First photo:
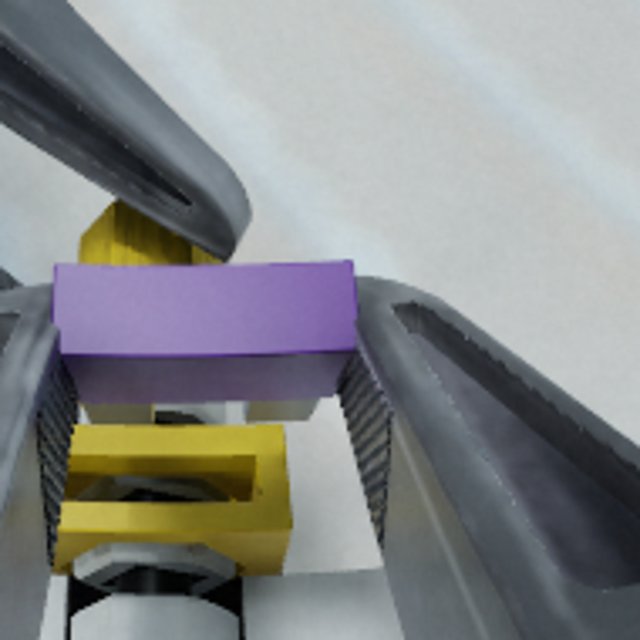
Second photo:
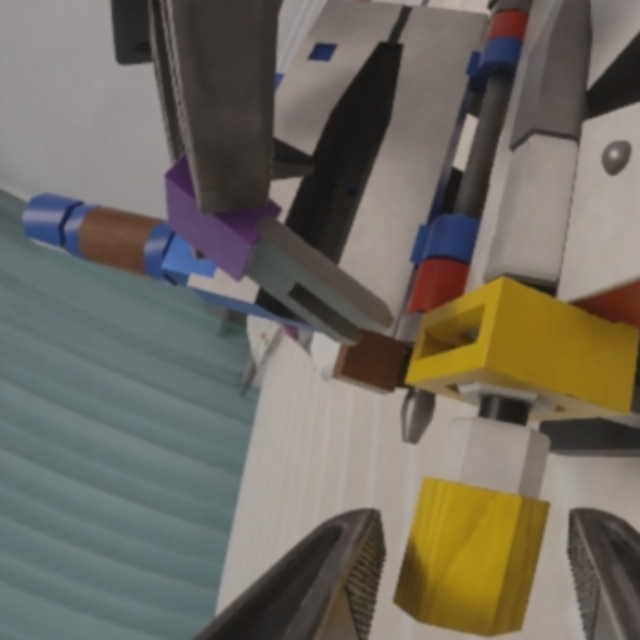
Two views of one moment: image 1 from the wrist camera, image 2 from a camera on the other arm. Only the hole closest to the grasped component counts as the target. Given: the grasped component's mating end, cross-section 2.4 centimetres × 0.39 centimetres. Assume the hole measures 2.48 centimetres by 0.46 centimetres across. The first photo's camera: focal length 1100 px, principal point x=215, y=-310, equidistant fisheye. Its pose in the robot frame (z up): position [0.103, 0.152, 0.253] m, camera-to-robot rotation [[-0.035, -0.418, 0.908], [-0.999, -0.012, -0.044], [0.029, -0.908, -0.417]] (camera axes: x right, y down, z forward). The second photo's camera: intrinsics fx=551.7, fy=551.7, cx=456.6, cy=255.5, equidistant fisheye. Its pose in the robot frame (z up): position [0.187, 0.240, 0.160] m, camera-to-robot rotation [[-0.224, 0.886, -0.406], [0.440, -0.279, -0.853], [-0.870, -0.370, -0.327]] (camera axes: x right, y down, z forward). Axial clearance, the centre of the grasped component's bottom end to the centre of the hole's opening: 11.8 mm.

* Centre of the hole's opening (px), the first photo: x=152, y=479
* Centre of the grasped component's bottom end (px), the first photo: x=198, y=413
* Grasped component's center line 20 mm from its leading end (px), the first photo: x=201, y=374
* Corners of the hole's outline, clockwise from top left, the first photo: x=48, y=454, x=257, y=455, x=260, y=501, x=45, y=499
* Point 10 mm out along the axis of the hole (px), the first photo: x=151, y=445
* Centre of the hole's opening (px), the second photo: x=447, y=334
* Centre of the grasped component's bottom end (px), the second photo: x=371, y=334
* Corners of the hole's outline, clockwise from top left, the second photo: x=424, y=329, x=485, y=303, x=477, y=341, x=416, y=359
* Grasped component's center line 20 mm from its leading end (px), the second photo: x=279, y=266
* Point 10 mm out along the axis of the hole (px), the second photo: x=396, y=315
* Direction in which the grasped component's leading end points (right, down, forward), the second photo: [0.77, 0.60, 0.21]
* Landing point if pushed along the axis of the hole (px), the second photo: x=431, y=355
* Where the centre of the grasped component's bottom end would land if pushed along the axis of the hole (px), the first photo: x=196, y=456

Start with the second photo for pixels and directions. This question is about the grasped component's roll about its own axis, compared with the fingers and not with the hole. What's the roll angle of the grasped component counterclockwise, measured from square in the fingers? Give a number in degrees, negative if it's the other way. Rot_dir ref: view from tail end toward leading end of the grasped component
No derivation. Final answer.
0

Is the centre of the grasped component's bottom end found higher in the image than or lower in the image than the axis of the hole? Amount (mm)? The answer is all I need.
5 mm lower

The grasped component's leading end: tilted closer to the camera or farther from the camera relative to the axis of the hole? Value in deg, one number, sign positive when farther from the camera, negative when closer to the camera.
-4

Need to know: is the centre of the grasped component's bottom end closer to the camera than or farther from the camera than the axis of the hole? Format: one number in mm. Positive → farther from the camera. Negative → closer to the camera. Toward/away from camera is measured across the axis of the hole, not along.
+4

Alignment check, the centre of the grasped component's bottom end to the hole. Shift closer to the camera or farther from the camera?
Closer

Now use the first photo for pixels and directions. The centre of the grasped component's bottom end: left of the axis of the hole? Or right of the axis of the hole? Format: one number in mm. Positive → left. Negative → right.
-5
